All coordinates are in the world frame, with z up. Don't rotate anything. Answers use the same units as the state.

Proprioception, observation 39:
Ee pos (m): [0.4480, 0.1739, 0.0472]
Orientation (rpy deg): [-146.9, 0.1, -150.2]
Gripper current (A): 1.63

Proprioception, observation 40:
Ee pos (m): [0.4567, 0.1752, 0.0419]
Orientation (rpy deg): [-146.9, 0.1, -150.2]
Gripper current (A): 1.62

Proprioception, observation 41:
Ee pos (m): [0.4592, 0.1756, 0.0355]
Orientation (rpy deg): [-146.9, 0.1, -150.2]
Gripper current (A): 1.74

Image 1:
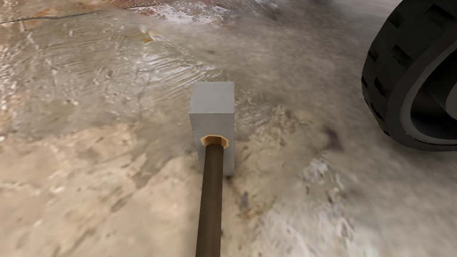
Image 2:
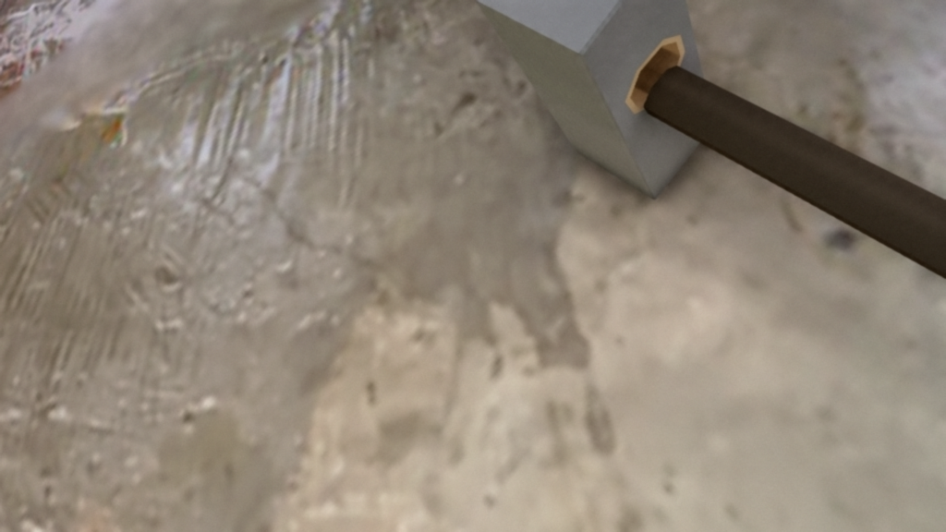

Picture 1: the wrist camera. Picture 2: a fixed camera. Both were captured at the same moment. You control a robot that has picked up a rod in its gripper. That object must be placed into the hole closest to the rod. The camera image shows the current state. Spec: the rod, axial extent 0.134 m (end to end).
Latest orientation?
[-146.9, 0.1, -150.2]
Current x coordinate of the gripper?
0.4592 m
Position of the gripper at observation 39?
[0.4480, 0.1739, 0.0472]
